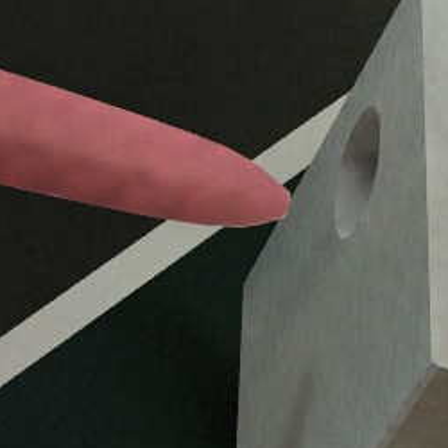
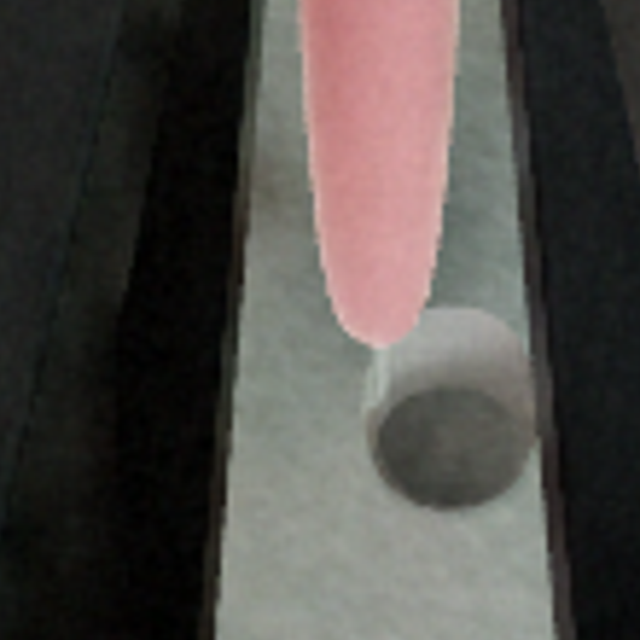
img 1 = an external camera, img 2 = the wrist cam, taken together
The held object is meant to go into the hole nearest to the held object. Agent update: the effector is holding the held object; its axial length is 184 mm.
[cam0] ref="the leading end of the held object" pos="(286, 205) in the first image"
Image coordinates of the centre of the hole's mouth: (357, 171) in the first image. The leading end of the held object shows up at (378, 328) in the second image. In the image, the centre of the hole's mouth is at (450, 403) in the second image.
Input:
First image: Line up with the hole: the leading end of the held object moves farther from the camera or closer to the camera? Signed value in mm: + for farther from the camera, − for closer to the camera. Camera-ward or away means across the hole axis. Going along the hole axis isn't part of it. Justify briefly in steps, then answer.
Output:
The first image: leading end at (286, 205), hole at (357, 171)
The second image: leading end at (378, 328), hole at (450, 403)
Let g be the gap along the axis, d the offset away from the first image's camera, and s the offset downward in the first image
s ≈ 5.1 mm
In the first image it looks 6.2 mm out along the axis: 0.96 g + 0.27 d = 6.2
In the second image it looks -5.9 mm across the axis (right is positive): 0.69 d - 0.73 s = -5.9
Solving: g = 7.3 mm, d = -3.2 mm
So: 3.2

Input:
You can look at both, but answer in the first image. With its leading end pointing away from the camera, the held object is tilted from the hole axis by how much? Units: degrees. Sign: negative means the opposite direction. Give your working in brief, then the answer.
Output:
If it were straight, the held object would be seen about 76° from end-on
It's seen about 75° from end-on
Its back end leans 76 - 75 = 1° closer to the camera, so its leading end points farther from the camera
So: 1

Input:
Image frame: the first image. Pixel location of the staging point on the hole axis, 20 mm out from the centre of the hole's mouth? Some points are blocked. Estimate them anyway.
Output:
(176, 126)

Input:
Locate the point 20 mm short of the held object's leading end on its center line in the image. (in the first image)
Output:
(101, 155)

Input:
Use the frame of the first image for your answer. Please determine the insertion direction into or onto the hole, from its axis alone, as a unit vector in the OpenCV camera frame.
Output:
[0.92, 0.26, 0.28]

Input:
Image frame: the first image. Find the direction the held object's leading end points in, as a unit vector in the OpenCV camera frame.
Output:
[0.92, 0.28, 0.29]

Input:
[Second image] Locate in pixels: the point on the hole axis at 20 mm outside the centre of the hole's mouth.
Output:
(450, 249)

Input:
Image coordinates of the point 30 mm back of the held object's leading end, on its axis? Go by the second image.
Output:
(378, 93)

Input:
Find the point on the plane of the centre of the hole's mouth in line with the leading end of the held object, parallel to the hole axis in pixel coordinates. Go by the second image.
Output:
(379, 383)

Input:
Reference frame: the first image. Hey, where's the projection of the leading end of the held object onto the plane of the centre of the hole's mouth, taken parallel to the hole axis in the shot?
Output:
(353, 221)

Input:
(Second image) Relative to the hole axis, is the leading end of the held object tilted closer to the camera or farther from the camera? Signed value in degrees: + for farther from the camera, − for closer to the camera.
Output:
1

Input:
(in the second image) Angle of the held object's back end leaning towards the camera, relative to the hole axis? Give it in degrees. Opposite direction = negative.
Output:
1
